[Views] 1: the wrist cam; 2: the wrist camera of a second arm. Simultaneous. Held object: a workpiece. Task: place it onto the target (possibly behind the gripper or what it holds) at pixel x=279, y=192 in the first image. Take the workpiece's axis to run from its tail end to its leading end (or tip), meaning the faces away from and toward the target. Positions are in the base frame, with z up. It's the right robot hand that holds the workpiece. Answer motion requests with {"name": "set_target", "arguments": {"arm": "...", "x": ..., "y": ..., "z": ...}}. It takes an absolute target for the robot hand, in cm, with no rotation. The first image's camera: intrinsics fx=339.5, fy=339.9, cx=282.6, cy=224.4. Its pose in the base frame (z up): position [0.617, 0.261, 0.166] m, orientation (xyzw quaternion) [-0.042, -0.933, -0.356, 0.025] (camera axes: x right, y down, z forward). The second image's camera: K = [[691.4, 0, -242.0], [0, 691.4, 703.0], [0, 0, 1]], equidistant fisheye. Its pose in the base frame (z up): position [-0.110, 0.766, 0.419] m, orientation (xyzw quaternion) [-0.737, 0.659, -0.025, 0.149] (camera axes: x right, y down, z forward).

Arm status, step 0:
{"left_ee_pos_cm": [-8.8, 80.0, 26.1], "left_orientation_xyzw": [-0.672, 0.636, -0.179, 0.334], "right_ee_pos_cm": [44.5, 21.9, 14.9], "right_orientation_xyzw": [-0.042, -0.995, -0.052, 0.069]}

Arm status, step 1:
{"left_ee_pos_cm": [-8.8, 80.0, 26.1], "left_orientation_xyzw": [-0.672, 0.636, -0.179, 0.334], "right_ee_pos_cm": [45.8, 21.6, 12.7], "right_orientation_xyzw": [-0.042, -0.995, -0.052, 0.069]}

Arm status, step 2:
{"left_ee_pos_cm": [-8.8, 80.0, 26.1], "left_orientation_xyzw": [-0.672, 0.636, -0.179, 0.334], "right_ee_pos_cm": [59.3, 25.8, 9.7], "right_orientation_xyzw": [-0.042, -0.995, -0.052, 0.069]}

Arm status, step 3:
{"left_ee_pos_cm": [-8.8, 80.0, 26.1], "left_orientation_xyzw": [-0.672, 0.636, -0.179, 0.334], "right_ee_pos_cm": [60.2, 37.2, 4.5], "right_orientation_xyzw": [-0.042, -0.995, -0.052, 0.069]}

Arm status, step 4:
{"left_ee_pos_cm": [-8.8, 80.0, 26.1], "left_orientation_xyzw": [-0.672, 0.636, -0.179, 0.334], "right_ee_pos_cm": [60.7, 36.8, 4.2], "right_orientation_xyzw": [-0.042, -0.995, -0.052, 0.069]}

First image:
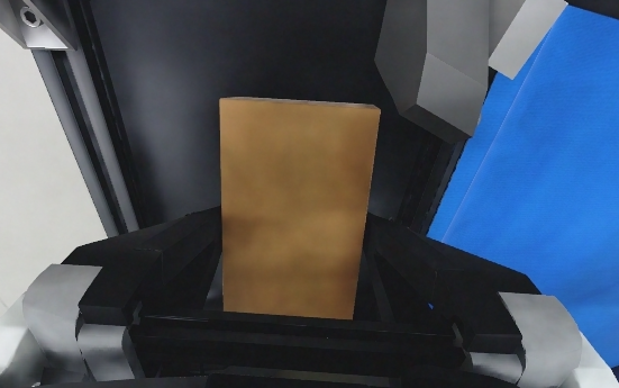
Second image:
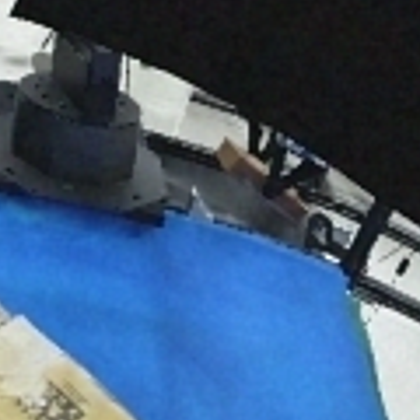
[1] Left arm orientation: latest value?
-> [-0.672, 0.636, -0.179, 0.334]
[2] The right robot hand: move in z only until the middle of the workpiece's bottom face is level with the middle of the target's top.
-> {"name": "set_target", "arguments": {"arm": "right", "x": 60.7, "y": 36.8, "z": 0.8}}
